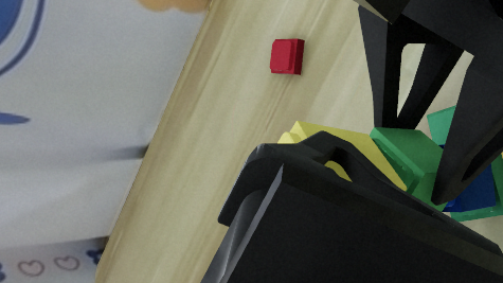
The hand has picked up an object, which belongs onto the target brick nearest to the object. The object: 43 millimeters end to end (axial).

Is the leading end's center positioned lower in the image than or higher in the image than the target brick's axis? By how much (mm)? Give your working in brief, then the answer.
Leading end at (367, 188), target brick at (373, 179)
Gap along the axis ≈ 3.5 mm
Pushed straight on, it lands at (372, 187)
Its miss has a component of 8.3 px toward the bottom of the picture
Scale that way ≈ 2.47 px/mm
Offset = 8.3 / 2.47 = 3.4 mm
Answer: Lower, 3.4 mm
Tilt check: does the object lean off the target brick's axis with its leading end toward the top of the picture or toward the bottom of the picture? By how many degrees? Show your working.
Leading end at (367, 188)
10 mm back along its center line: (349, 186)
If it were straight, that would be at (351, 189)
The difference has a component of 3.1 px toward the top of the picture
At about 2.6 px/mm, that's 3.1 / 2.6 = 1.2 mm
Its rear end leans asin(1.2 / 10) = 7° that way, so its leading end points toward the bottom of the picture
Answer: Down, 7°
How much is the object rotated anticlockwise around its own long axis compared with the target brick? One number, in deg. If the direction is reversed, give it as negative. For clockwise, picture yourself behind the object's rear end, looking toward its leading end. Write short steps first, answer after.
Across its leading end, its midline runs from (348, 215) to (387, 159)
Matched to the target brick, that would run from (349, 217) to (385, 157)
So it's rolled about 5° clockwise
Answer: -5
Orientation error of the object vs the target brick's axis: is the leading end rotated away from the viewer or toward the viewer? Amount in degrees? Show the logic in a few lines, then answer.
If it were straight, the object would be seen about 39° from end-on
It's seen about 46° from end-on
Its rear end leans 46 - 39 = 7° away from the viewer, so its leading end points toward the viewer
Answer: Toward, 7°
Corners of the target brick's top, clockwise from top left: (367, 134), (410, 174), (378, 226), (339, 183)
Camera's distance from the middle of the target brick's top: 20.4 cm
